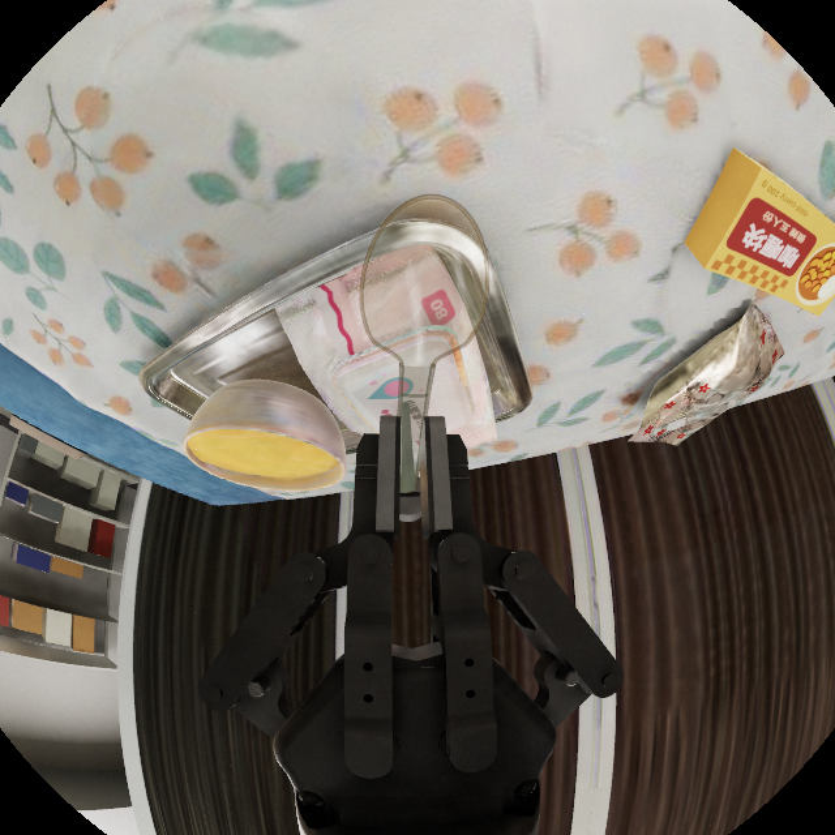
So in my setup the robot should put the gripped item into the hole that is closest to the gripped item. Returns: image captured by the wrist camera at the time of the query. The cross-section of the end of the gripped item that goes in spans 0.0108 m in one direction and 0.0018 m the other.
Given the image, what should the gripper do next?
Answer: Swing the gripped item's back end 6.7° toward the viewer, pivoting on its leading end. Shift the gripped item 2.1 mm to the right. Then slide it straight in.

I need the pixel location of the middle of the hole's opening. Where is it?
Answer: (408, 494)

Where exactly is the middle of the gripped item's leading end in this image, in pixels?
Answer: (404, 492)

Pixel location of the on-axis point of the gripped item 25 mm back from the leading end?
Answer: (406, 467)

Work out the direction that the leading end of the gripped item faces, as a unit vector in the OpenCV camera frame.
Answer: [-0.07, 0.58, 0.81]

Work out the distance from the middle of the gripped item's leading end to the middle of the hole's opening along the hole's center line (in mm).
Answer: 1.6 mm

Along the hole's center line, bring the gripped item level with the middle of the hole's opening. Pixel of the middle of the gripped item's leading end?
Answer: (404, 493)

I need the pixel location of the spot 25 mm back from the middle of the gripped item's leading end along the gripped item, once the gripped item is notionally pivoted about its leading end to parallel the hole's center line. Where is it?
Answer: (406, 474)
